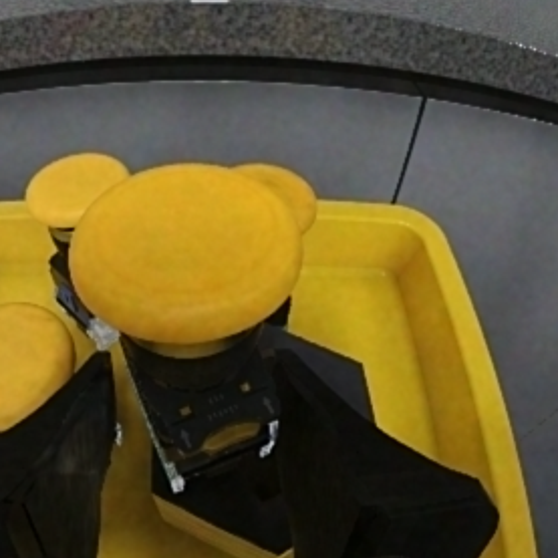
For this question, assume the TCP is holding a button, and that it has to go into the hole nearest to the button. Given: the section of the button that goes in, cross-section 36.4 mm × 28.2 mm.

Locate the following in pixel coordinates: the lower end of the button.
(200, 425)
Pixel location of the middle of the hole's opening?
(267, 424)
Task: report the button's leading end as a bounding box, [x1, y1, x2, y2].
[135, 364, 269, 493]
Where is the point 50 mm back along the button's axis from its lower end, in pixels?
(190, 319)
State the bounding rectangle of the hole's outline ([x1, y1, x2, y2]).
[189, 354, 346, 505]
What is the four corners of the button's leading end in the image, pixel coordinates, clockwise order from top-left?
(135, 397), (222, 364), (269, 453), (174, 493)
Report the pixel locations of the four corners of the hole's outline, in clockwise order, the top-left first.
(189, 399), (270, 354), (346, 447), (262, 505)
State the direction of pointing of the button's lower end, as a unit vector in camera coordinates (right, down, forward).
[0.03, 0.62, 0.79]
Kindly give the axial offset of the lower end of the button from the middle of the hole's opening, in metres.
0.004 m
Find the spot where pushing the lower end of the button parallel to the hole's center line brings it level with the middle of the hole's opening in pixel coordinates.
(200, 430)
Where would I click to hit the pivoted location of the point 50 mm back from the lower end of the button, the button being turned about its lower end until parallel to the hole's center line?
(195, 321)
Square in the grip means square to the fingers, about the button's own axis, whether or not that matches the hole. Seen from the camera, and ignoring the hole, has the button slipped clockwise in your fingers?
No
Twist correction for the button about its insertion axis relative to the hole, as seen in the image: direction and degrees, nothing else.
counterclockwise 9°
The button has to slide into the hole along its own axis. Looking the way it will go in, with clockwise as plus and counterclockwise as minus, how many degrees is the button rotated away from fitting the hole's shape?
+9°
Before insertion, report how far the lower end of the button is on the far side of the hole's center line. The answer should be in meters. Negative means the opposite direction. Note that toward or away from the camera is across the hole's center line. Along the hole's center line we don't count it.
-0.004
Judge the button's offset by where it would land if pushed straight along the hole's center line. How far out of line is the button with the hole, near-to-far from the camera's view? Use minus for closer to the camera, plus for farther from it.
-4 mm
